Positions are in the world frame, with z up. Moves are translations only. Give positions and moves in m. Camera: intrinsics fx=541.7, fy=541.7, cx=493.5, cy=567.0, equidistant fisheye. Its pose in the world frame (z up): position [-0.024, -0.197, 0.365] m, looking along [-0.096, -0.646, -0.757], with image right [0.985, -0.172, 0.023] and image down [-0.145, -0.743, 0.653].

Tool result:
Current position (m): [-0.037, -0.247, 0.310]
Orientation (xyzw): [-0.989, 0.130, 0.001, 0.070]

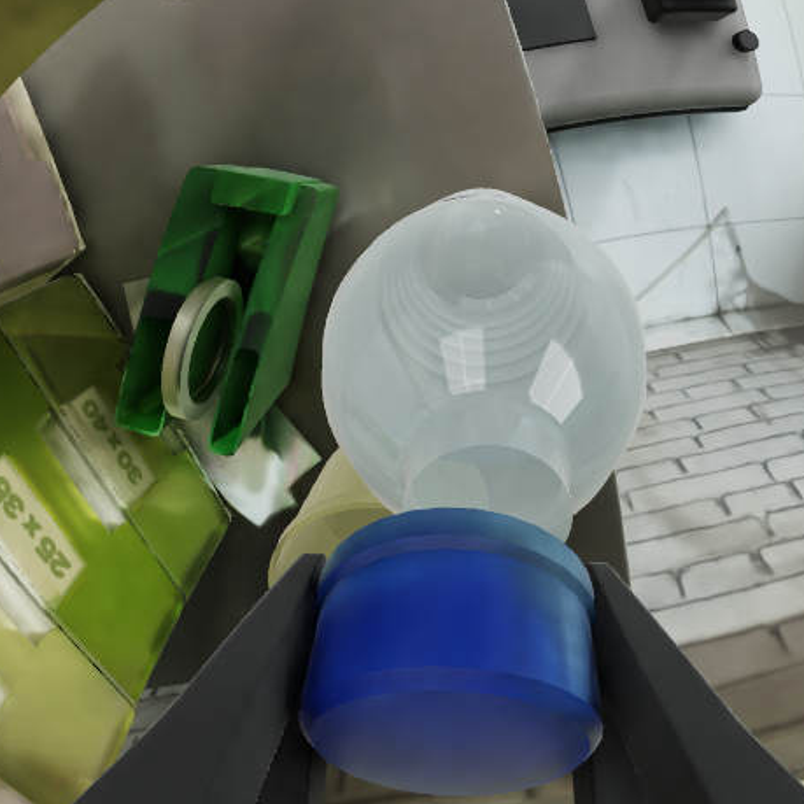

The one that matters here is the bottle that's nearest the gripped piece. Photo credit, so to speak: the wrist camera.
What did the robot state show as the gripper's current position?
[-0.037, -0.247, 0.310]
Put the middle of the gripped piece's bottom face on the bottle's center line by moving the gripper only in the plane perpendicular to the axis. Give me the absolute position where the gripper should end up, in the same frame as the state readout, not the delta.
[-0.032, -0.246, 0.310]
